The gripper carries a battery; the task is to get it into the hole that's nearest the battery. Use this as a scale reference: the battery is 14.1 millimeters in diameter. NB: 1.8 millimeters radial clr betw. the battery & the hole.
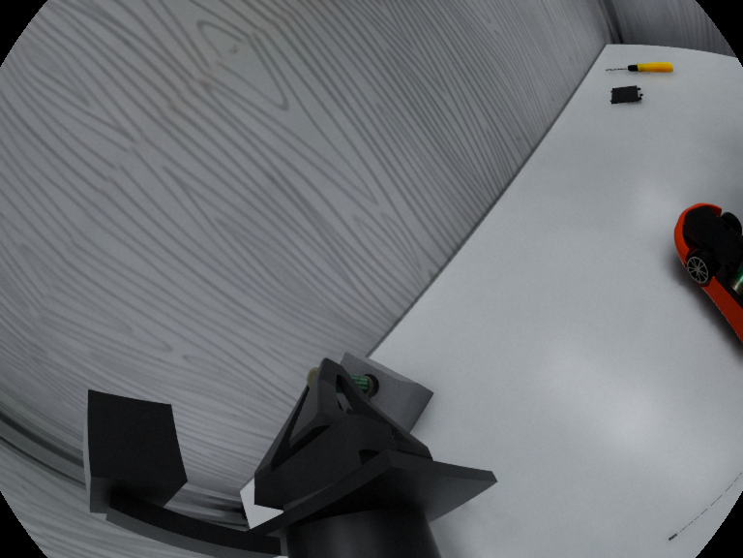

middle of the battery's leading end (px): (365, 385)
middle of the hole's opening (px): (367, 386)
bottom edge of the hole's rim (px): (366, 398)
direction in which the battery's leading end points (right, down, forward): [0.59, 0.35, 0.73]
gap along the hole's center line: 3.7 mm
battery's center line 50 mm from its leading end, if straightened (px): (325, 381)
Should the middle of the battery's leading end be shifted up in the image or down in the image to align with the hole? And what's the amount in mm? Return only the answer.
up, 0.1 mm
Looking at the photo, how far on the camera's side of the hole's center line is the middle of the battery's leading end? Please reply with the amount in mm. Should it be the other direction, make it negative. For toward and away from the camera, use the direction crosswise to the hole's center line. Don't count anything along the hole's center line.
0.2
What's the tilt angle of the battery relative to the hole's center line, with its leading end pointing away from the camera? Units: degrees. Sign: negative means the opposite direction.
-11
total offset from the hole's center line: 0.2 mm
